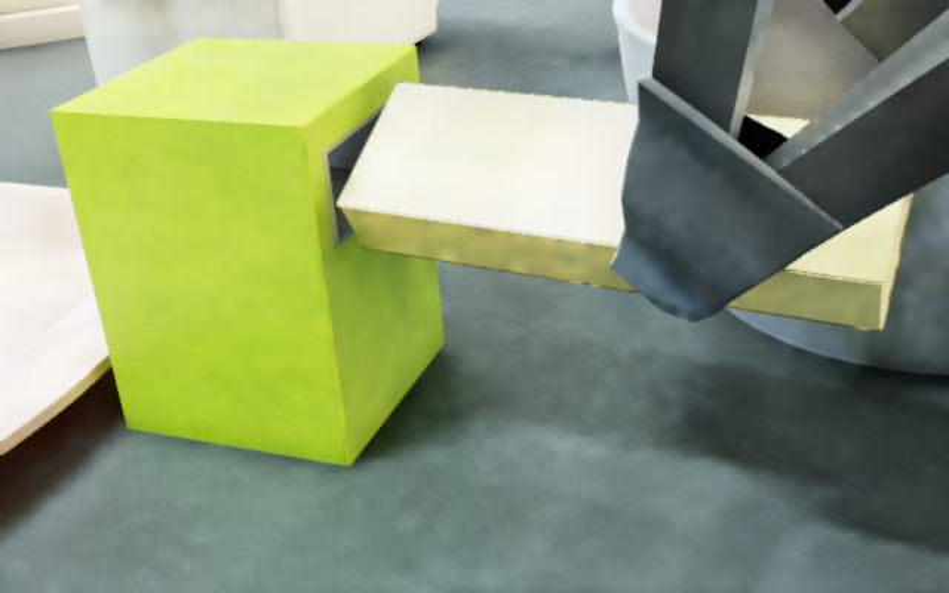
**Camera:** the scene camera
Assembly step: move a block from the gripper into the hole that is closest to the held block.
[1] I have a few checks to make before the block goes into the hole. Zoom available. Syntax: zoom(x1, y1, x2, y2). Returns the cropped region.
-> zoom(210, 0, 760, 550)
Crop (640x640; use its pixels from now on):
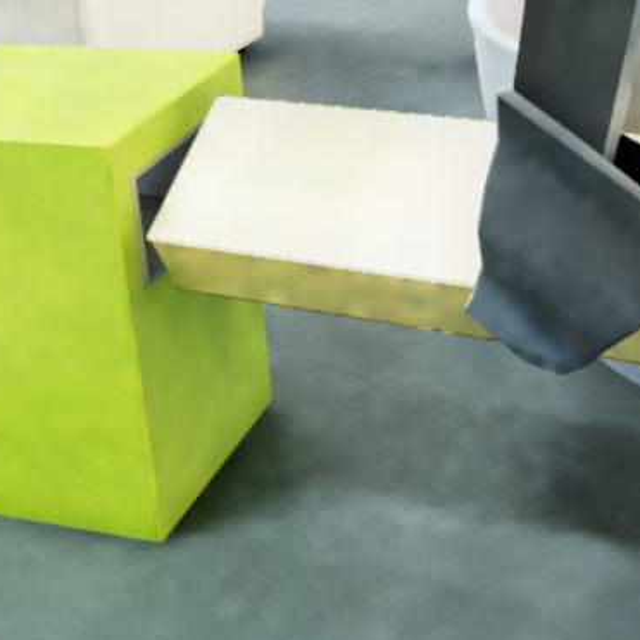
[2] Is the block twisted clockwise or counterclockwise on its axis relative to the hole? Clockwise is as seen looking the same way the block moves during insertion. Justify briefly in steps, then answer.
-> Across its leading end, its midline runs from (159, 264) to (229, 121)
Matched to the hole, that would run from (147, 225) to (238, 160)
So it's rolled about 30° counterclockwise
Answer: counterclockwise
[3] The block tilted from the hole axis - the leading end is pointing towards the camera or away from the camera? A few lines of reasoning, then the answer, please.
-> If it were straight, the block would be seen about 65° from end-on
It's seen about 61° from end-on
Its back end leans 65 - 61 = 4° towards the camera, so its leading end points away from the camera
Answer: away
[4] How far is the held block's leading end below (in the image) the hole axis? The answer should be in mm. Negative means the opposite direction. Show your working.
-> Leading end at (195, 191), hole at (187, 192)
Gap along the axis ≈ 3.4 mm
Pushed straight in, it lands at (172, 189)
Its miss has a component of 1.5 px up in the image
Scale that way ≈ 7.48 px/mm
Offset = 1.5 / 7.48 = 0.2 mm
Answer: -0.2
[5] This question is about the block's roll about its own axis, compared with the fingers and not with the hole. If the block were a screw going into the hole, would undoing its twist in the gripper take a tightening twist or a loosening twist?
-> It would take a tightening twist of 28 degrees.
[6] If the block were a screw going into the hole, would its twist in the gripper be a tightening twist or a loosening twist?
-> It would be a loosening twist of 28 degrees.
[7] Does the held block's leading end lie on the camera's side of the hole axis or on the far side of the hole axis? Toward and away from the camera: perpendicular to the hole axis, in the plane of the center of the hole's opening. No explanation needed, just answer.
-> camera's side
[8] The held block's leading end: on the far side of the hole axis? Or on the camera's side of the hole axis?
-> camera's side
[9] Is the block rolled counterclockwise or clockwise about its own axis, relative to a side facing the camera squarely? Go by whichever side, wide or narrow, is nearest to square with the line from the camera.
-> clockwise
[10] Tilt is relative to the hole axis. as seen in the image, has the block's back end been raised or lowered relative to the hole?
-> it's been lowered.
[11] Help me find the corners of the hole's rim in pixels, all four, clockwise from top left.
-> (135, 179), (222, 111), (232, 203), (149, 279)
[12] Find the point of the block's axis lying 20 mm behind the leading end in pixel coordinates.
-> (333, 208)
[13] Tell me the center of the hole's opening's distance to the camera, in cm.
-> 18.9 cm
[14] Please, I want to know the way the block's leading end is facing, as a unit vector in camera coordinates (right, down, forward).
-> [-0.90, -0.16, 0.40]
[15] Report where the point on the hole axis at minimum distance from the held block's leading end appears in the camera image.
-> (210, 193)
